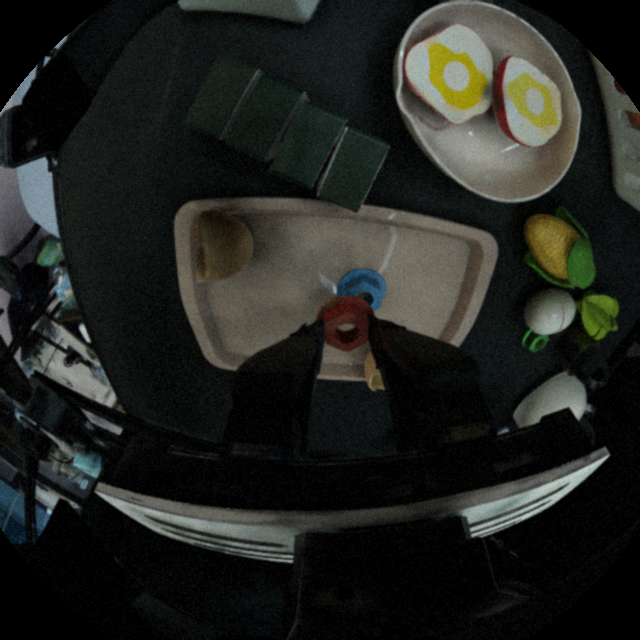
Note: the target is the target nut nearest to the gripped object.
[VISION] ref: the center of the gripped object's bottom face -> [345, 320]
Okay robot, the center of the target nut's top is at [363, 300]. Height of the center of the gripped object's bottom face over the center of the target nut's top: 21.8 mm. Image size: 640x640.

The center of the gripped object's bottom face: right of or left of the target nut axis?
left
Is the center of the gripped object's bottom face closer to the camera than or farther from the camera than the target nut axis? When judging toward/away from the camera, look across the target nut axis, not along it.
closer
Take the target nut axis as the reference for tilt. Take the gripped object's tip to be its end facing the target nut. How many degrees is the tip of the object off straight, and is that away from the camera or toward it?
6°, away from the camera
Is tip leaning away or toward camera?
away
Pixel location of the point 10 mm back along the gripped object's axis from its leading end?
[346, 330]
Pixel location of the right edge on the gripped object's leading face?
[374, 315]
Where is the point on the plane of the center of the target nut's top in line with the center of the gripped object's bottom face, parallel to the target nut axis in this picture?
[343, 299]
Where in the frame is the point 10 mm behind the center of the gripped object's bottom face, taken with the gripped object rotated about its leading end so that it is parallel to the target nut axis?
[346, 331]
